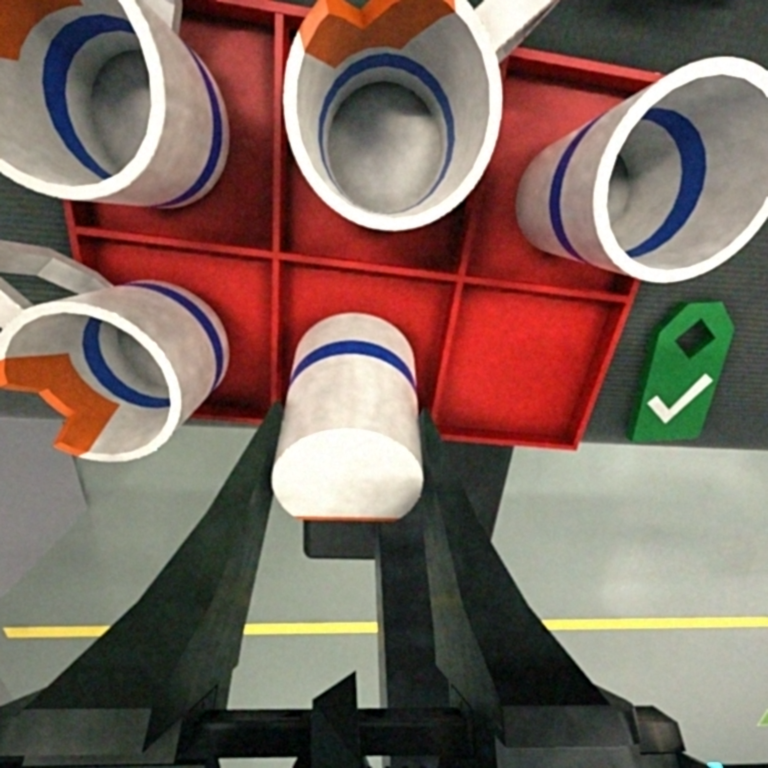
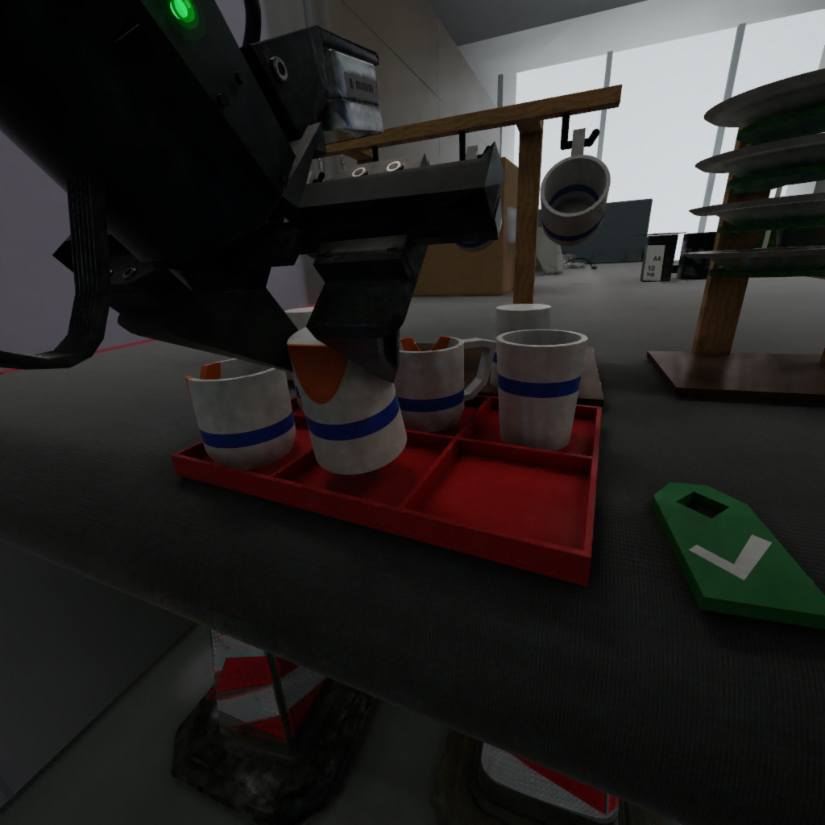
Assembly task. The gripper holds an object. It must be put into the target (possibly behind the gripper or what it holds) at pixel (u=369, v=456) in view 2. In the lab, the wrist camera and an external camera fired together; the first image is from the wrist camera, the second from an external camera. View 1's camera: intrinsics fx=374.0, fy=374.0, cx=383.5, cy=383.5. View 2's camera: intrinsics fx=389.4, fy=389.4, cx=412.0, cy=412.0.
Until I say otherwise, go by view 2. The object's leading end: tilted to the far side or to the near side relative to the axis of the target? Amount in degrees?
Far side, 9.8°
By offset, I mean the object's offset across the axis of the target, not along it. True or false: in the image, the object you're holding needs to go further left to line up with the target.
False
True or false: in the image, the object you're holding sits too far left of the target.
True
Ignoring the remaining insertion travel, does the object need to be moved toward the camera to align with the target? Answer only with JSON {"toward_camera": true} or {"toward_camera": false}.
{"toward_camera": false}
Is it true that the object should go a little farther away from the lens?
Yes
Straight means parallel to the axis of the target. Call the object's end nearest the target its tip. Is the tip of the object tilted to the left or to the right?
The tip is tilted to the right.
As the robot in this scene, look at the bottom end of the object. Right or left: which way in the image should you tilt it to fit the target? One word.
left
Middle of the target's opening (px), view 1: (361, 355)
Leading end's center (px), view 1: (355, 368)
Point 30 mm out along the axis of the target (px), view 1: (360, 380)
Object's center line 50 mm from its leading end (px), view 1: (350, 448)
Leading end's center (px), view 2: (361, 443)
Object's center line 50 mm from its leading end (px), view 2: (341, 363)
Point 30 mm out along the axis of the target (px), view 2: (363, 407)
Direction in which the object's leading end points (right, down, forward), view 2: [0.13, 0.84, 0.53]
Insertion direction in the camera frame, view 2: [0.06, 0.93, 0.37]
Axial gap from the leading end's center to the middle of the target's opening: 9 mm
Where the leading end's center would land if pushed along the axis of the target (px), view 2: (362, 458)
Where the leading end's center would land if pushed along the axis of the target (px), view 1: (355, 361)
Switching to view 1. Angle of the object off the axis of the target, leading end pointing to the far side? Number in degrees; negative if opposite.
-11.5
